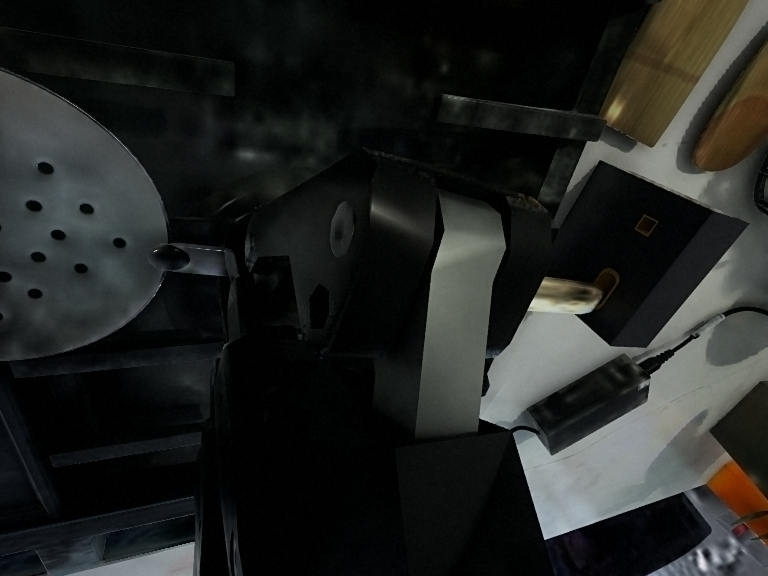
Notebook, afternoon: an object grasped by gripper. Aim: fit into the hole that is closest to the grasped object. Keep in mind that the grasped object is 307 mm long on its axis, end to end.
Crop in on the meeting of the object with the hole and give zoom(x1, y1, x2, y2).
zoom(520, 240, 640, 360)
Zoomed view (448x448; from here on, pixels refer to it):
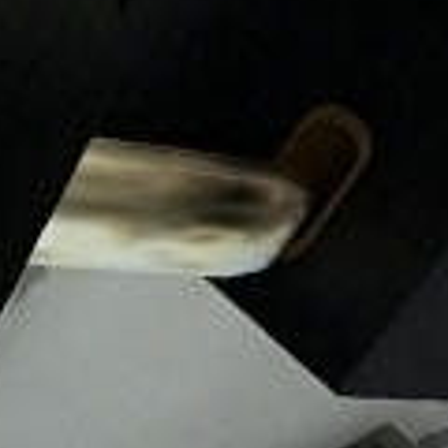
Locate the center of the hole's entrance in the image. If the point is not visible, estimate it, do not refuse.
(304, 183)
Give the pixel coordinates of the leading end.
(278, 223)
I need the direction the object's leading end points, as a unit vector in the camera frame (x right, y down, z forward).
[0.86, 0.08, 0.51]
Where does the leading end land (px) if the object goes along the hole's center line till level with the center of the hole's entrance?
(282, 223)
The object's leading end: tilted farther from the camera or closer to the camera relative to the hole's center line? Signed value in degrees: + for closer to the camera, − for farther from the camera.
-3
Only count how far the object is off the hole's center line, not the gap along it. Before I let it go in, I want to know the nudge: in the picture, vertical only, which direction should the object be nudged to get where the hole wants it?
Up
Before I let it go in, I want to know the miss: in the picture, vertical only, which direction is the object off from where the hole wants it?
Down
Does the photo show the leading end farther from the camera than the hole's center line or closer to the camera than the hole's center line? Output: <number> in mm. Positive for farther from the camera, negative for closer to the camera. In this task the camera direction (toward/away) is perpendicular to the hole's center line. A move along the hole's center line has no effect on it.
2.5
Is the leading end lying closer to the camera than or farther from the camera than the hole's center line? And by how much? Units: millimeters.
2.5 mm farther
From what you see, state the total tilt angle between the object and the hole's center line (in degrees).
3
